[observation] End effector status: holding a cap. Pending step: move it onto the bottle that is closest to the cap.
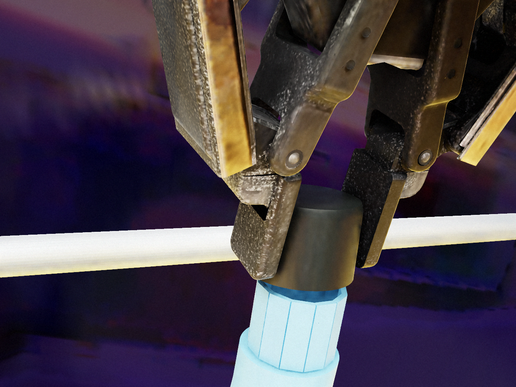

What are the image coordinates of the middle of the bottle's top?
(302, 282)
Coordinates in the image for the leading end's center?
(299, 271)
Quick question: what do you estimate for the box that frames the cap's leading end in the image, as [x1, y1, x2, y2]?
[246, 254, 353, 291]
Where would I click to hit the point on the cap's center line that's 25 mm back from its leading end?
(307, 201)
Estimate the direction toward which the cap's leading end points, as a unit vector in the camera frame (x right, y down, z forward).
[-0.09, 0.97, 0.22]
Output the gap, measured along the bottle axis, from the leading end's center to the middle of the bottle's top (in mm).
3.7 mm
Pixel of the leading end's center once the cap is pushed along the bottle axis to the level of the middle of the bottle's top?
(297, 280)
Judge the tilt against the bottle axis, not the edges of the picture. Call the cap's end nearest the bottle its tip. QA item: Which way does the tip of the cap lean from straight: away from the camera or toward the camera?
The tip leans 5° toward the camera.
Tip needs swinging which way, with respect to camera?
Away from the camera.
